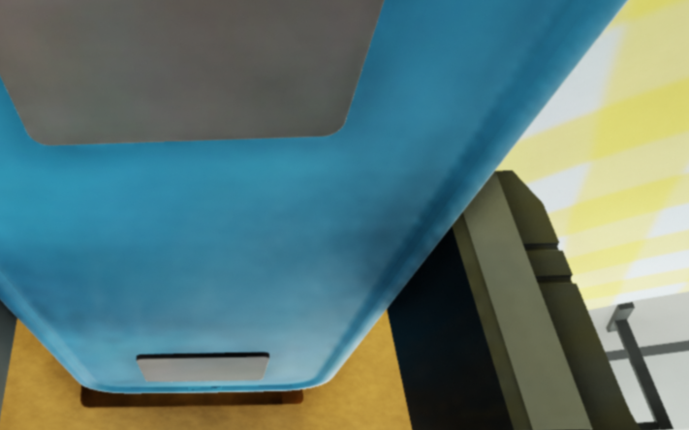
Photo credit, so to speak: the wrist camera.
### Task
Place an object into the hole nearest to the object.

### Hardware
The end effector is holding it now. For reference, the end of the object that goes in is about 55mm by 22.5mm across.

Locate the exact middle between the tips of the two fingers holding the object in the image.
(195, 194)
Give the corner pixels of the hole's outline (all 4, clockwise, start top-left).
(84, 309), (292, 315), (304, 404), (80, 408)
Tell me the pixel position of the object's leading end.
(204, 347)
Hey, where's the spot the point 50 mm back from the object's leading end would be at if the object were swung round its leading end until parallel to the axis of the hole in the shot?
(288, 262)
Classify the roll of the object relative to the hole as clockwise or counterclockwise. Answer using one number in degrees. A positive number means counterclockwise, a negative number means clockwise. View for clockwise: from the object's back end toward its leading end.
-3
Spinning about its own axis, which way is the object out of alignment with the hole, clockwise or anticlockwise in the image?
It's out clockwise.
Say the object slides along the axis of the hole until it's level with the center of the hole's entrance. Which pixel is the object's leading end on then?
(196, 355)
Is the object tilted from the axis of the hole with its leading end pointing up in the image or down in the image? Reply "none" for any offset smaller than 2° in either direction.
Down
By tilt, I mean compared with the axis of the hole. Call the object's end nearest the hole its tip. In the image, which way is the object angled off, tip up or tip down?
Tip down
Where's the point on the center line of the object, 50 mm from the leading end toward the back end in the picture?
(197, 236)
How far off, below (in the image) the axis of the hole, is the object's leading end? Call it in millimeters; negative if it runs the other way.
0
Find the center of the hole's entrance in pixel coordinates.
(196, 357)
